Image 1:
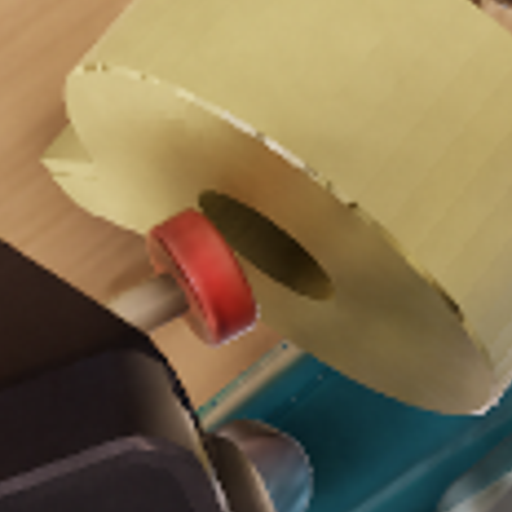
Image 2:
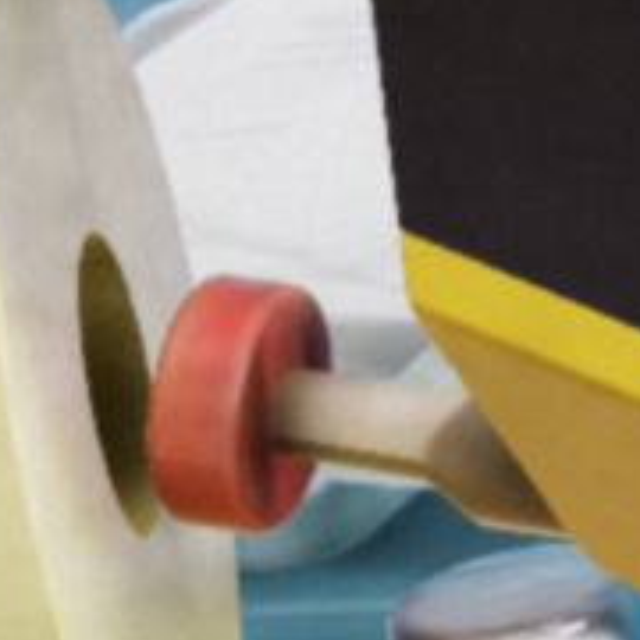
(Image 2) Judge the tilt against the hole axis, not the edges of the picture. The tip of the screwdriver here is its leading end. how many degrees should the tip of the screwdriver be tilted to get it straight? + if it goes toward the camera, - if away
+12°
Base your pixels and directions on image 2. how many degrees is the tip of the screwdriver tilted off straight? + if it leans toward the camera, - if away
-12°
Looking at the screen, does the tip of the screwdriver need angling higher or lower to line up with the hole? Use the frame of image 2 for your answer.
Lower
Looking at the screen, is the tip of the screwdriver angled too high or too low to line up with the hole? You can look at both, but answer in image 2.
Too high
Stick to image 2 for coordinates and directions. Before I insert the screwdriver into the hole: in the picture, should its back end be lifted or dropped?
Lifted
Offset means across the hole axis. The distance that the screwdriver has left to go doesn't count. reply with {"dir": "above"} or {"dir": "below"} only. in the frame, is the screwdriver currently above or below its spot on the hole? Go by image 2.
{"dir": "below"}
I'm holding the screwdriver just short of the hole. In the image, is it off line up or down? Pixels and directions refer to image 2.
down
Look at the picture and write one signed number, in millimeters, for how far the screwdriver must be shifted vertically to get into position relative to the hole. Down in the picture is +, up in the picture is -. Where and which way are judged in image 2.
-1.6 mm
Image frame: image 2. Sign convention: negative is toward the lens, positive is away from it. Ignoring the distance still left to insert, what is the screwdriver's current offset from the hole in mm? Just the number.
-1.7
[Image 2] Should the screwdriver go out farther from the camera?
Yes
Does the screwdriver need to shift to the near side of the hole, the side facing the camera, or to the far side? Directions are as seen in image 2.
far
